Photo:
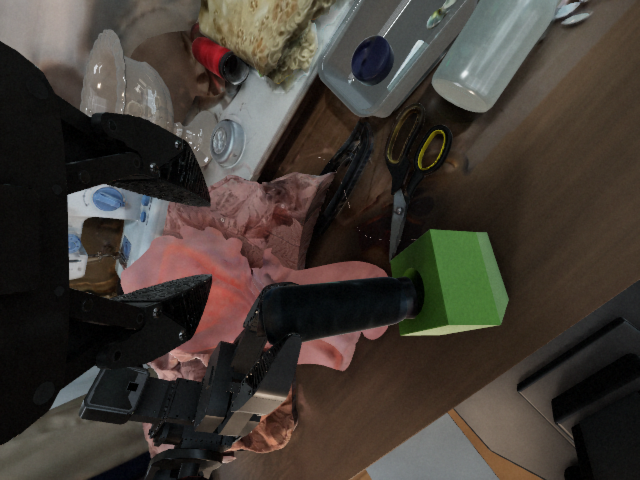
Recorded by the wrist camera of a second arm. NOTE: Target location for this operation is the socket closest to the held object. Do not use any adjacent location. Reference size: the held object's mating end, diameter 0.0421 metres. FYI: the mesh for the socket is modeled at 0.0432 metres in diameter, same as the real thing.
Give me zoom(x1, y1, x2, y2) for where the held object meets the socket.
zoom(230, 210, 500, 480)
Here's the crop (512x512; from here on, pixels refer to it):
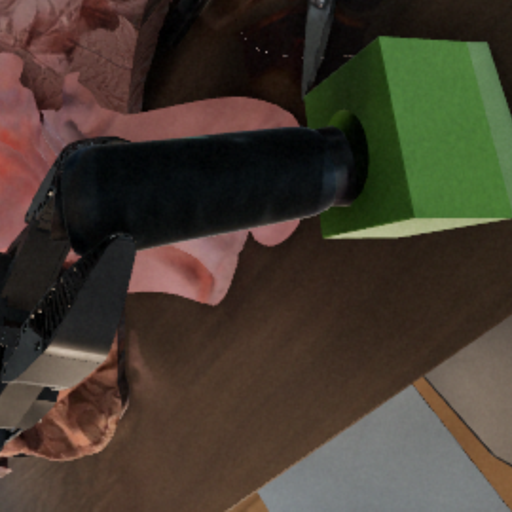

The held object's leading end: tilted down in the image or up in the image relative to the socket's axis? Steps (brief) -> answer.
Leading end at (340, 164)
50 mm back along its center line: (235, 180)
If it were straight, that would be at (237, 163)
The difference has a component of 17.3 px down in the image
At about 2.25 px/mm, that's 17.3 / 2.25 = 7.7 mm
Its tail end leans asin(7.7 / 50) = 9° that way, so its leading end points up in the image
Final answer: up

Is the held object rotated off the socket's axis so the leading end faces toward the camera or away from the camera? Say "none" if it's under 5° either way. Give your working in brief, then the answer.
If it were straight, the held object would be seen about 62° from end-on
It's seen about 69° from end-on
Its tail end leans 69 - 62 = 7° away from the camera, so its leading end points toward the camera
Final answer: toward

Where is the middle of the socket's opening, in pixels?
(344, 154)

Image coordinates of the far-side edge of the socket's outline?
(323, 154)

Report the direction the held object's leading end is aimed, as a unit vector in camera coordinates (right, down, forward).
[0.99, -0.12, 0.10]

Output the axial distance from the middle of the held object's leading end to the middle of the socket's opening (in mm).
5.0 mm

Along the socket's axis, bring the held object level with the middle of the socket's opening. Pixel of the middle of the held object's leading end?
(350, 165)
